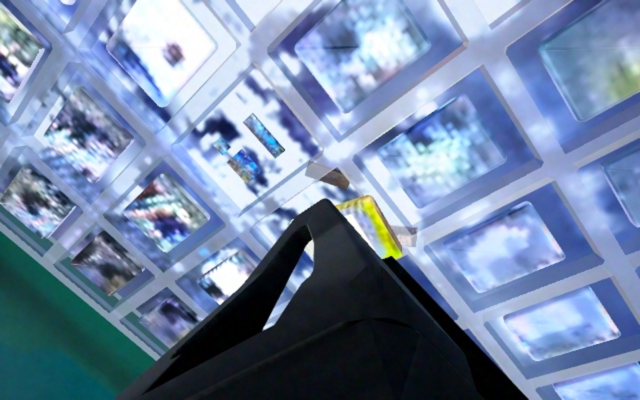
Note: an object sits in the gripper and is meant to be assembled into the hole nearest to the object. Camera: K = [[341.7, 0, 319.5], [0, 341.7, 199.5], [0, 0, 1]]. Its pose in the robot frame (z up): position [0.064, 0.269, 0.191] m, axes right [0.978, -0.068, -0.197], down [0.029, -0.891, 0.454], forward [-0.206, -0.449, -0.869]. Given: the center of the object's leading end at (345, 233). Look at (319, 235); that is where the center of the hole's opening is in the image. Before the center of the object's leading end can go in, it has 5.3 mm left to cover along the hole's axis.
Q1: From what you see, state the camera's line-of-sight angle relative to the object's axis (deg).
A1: 45°
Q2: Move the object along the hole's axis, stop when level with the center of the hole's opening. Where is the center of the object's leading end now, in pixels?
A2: (347, 225)
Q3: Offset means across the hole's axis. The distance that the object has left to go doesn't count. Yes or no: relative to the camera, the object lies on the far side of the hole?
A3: No
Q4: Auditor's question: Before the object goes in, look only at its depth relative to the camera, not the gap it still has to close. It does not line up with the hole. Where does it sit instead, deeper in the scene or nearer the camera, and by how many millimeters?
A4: Nearer the camera, 8 mm
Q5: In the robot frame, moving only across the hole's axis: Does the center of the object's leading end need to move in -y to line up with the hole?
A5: Yes
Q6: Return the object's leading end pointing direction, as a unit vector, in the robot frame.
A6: [0.02, 0.20, -0.98]
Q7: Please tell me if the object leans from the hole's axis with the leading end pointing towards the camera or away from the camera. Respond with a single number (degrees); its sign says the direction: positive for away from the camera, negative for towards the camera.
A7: -11
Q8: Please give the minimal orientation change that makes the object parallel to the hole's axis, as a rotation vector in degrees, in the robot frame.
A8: [-11, 1, 0]
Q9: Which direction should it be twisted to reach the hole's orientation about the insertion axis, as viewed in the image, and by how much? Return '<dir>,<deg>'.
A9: counterclockwise,11
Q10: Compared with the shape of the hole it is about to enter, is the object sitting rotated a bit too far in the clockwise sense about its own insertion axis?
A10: Yes
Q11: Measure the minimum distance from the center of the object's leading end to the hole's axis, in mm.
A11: 12 mm
